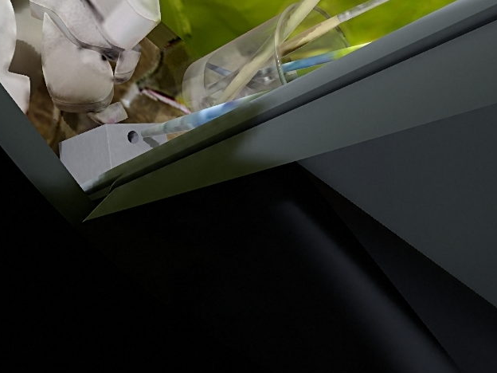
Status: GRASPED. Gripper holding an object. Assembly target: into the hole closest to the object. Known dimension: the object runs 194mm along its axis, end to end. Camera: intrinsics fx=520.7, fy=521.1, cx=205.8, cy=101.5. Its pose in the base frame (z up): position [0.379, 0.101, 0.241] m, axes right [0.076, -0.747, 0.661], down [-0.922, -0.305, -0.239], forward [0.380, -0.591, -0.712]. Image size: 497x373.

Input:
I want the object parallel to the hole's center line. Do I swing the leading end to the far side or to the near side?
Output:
near side

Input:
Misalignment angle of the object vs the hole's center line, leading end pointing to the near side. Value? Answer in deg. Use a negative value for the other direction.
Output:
-17

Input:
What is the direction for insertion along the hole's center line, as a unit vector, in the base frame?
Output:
[0.00, 0.00, -1.00]

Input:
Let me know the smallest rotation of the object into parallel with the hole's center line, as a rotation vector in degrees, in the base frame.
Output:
[14, 10, 0]

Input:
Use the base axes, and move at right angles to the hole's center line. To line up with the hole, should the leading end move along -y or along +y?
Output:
+y

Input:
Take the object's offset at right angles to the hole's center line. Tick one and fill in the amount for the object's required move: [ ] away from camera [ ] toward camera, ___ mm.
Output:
Toward camera, 4.2 mm

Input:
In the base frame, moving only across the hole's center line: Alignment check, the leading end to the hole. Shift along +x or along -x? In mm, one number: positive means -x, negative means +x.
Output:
2.1

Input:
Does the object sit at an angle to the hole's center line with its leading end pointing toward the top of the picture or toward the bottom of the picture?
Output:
up
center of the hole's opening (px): [133, 137]
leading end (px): [144, 133]
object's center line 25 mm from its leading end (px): [164, 128]
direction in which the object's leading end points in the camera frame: [-0.44, 0.13, 0.89]
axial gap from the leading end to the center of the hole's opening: 3.4 mm
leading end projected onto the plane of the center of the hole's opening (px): [140, 135]
